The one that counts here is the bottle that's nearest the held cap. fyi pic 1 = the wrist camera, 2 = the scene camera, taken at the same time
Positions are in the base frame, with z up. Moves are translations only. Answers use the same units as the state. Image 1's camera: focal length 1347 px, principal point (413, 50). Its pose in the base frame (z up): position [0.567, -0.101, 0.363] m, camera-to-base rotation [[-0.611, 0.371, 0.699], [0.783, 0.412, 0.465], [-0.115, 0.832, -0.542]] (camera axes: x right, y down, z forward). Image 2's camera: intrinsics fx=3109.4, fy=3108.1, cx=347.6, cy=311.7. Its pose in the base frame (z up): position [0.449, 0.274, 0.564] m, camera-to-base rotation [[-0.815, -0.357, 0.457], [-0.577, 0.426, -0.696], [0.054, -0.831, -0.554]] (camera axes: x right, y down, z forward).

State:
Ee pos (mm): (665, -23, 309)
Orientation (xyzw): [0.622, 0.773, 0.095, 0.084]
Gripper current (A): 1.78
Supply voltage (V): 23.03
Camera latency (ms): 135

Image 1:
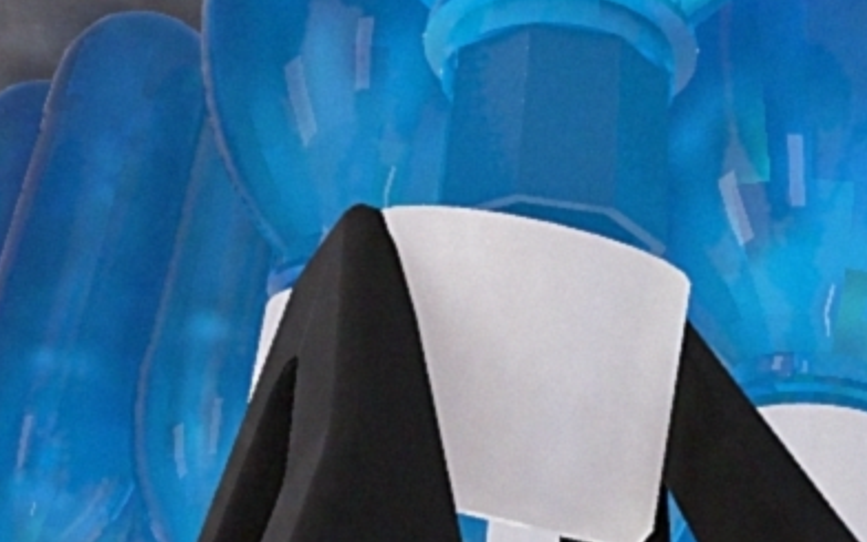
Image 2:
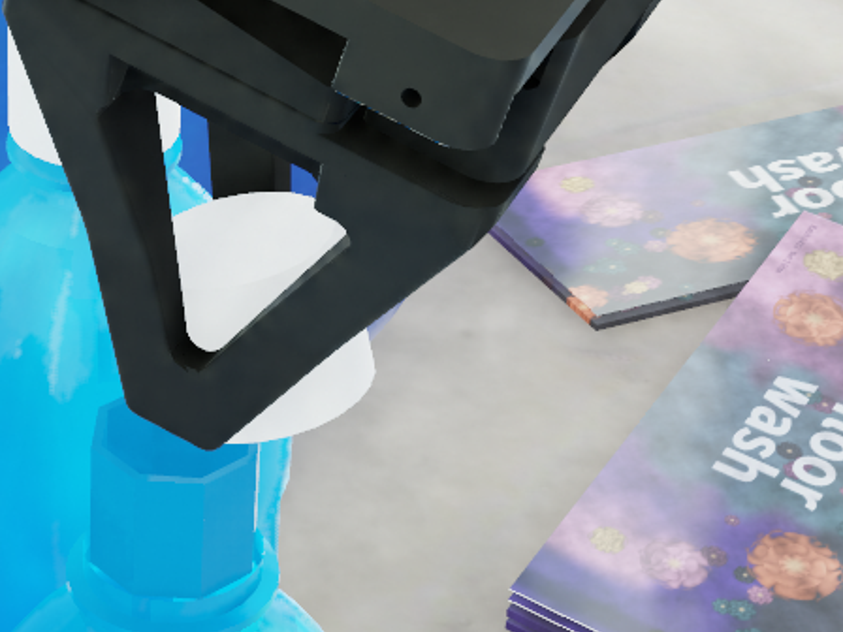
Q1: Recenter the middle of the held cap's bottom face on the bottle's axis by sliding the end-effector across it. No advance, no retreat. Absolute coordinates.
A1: (674, -13, 309)
